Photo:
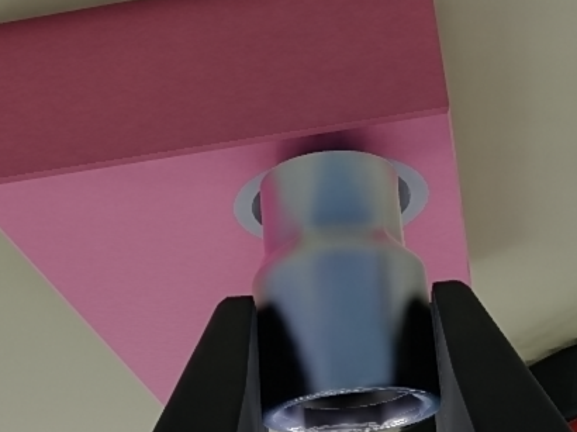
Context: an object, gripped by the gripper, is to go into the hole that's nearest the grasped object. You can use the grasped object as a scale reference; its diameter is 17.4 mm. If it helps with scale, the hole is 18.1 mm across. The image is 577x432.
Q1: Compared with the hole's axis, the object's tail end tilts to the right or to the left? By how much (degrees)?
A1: 0 degrees

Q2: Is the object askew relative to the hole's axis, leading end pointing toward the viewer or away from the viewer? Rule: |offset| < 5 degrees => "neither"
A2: neither

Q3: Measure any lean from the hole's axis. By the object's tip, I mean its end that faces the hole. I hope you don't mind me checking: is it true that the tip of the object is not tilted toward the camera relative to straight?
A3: No

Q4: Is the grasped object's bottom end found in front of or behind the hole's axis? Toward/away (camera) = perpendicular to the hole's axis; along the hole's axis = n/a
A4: In front

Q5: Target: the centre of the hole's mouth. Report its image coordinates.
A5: (331, 203)

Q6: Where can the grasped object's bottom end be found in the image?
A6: (328, 181)

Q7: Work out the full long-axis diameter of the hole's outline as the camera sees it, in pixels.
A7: 160 px

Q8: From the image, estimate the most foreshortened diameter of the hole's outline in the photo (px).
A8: 75 px

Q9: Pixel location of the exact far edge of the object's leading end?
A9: (331, 209)

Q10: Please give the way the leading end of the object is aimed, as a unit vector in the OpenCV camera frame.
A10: [-0.09, -0.92, 0.38]

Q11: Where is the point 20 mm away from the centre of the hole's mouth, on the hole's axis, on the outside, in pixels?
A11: (347, 369)

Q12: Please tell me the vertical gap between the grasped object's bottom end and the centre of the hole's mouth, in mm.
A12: 3.6 mm

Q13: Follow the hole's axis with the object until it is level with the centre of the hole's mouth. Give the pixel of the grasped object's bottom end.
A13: (325, 150)
